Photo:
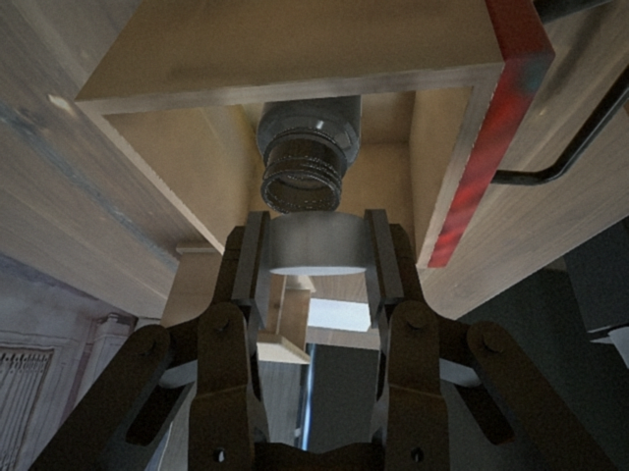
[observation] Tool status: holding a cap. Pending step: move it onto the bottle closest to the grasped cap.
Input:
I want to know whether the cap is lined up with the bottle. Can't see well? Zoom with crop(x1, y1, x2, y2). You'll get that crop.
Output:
crop(180, 140, 420, 380)
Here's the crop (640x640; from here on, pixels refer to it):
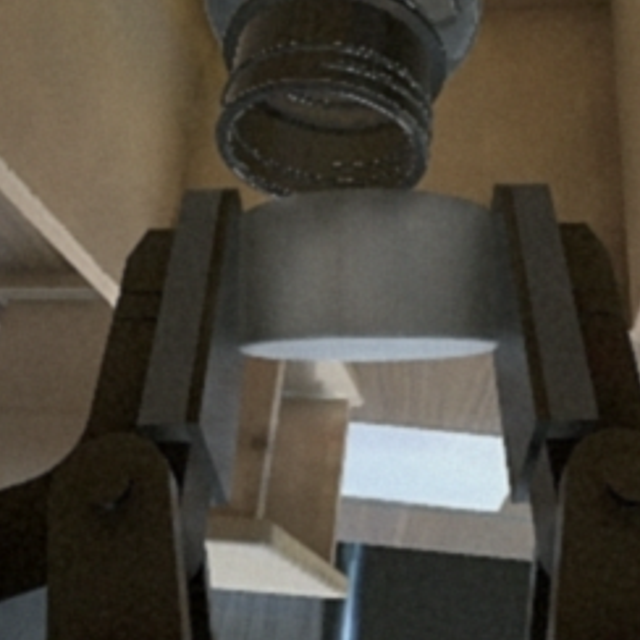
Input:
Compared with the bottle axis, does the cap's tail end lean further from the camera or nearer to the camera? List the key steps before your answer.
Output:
If it were straight, the cap would be seen about 60° from end-on
It's seen about 76° from end-on
Its tail end leans 76 - 60 = 16° further from the camera, so its leading end points nearer to the camera
=> further
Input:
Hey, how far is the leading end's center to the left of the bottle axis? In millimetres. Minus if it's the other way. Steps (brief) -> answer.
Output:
Leading end at [366, 223], bottle at [321, 157]
Gap along the axis ≈ 10.9 mm
Pushed straight on, it lands at [372, 161]
Its miss has a component of 51.8 px to the right
Scale that way ≈ 6.61 px/mm
Offset = 51.8 / 6.61 = 7.8 mm
=> -7.8
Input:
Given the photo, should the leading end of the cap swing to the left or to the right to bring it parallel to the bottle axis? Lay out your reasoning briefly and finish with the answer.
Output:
Leading end at [366, 223]
10 mm back along its center line: [367, 291]
If it were straight, that would be at [359, 285]
The difference has a component of 9.0 px to the right
At about 7.1 px/mm, that's 9.0 / 7.1 = 1.3 mm
Its tail end leans asin(1.3 / 10) = 7° that way, so its leading end points to the left
=> right
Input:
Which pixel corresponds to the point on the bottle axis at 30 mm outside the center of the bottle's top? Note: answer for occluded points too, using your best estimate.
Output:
[295, 340]
